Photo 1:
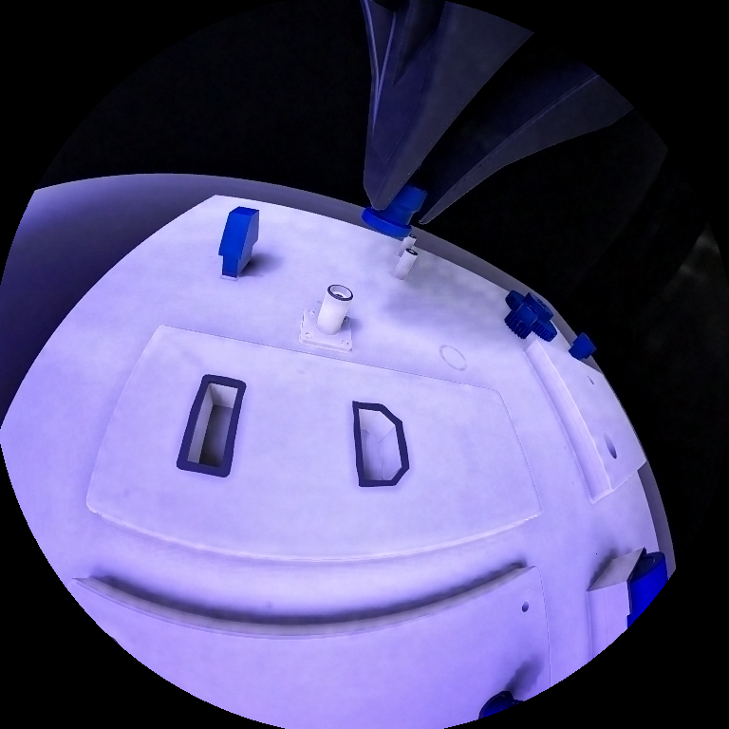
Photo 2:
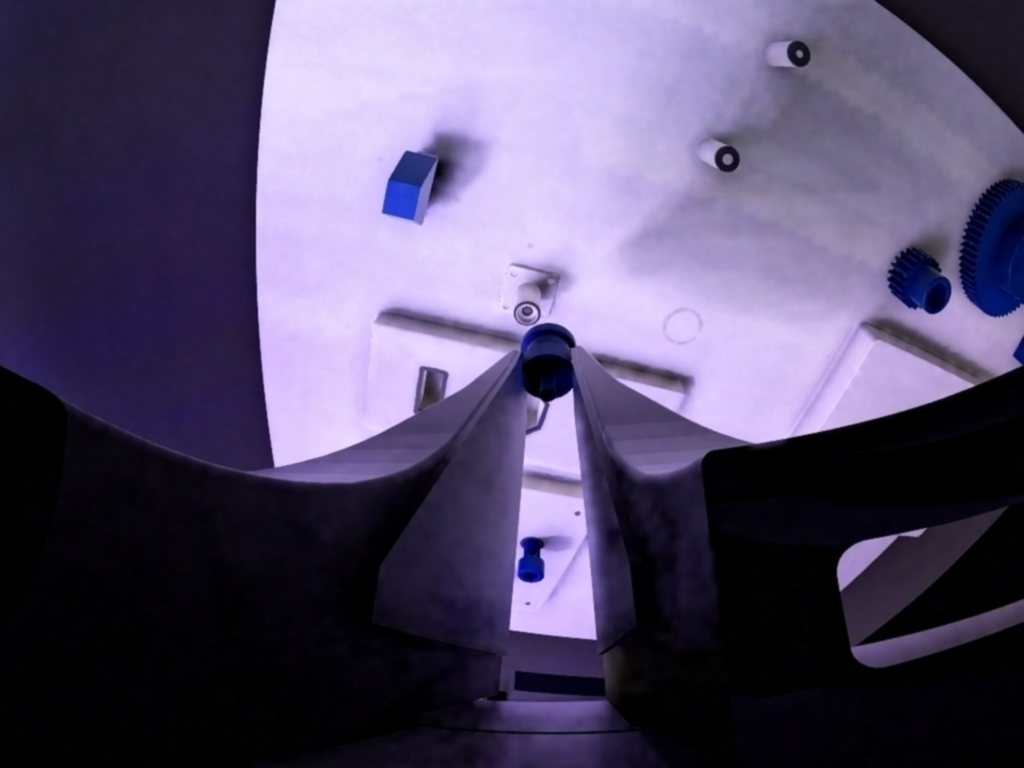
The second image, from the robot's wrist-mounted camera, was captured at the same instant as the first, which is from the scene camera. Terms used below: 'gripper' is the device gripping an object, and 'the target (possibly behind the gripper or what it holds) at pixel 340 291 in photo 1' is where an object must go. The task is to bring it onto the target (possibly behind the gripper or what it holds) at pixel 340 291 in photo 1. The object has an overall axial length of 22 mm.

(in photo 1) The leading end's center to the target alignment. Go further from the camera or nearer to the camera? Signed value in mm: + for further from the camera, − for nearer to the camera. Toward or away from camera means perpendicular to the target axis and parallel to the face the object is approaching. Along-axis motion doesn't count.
-5.1

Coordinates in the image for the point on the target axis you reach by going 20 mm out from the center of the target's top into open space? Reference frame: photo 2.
x=525, y=347

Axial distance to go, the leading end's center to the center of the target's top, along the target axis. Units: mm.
23.1 mm

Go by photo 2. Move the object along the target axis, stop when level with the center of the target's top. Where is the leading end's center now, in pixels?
x=547, y=307

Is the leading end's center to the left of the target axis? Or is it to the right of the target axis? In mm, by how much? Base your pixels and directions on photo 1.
Right, 4.4 mm

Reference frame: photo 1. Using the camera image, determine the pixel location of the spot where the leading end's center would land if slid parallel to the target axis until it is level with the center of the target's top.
x=356, y=289

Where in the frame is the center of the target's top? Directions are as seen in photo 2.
x=527, y=314

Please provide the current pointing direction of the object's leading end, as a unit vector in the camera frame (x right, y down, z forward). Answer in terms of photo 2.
[0.06, -0.59, 0.80]

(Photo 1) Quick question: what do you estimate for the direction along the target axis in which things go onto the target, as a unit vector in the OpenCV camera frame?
[-0.36, 0.64, 0.68]

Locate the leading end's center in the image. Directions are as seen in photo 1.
x=384, y=226

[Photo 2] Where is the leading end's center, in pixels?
x=548, y=346

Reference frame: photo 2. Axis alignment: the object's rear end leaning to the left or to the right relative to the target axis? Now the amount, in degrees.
0°

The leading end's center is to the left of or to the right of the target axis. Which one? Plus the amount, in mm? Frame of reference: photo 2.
Right, 6.3 mm

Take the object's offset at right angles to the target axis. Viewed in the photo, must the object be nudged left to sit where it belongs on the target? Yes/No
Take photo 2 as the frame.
Yes
